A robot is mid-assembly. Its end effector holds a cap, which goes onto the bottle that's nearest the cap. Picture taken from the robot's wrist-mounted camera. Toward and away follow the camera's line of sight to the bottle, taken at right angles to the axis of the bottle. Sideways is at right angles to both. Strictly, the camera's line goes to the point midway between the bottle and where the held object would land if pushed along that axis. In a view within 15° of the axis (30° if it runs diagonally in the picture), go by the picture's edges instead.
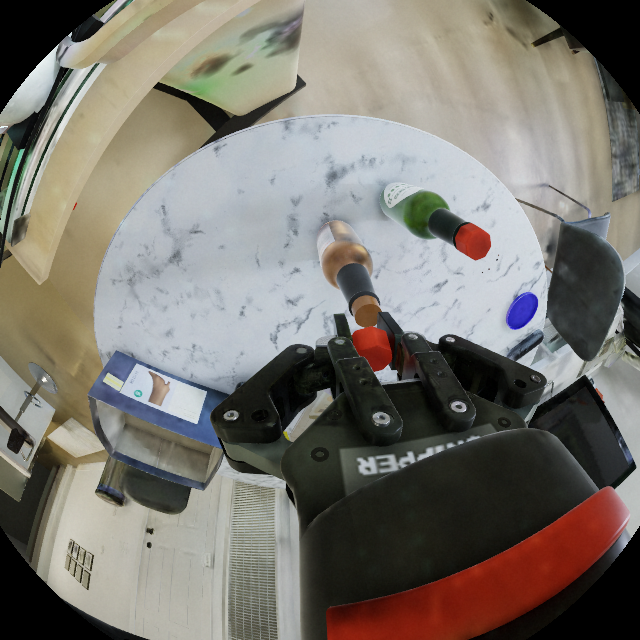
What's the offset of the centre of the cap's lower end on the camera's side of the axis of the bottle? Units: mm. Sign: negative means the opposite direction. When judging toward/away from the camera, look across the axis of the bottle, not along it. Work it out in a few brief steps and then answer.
Leading end at (367, 341), bottle at (368, 316)
Gap along the axis ≈ 35.8 mm
Pushed straight on, it lands at (356, 308)
Its miss has a component of 11.3 px nearer to the camera
Scale that way ≈ 1.18 px/mm
Offset = 11.3 / 1.18 = 9.6 mm
Answer: 9.6

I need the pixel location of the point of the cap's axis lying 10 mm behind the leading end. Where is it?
(370, 354)

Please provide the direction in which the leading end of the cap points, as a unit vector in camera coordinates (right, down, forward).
[-0.06, -0.65, 0.75]
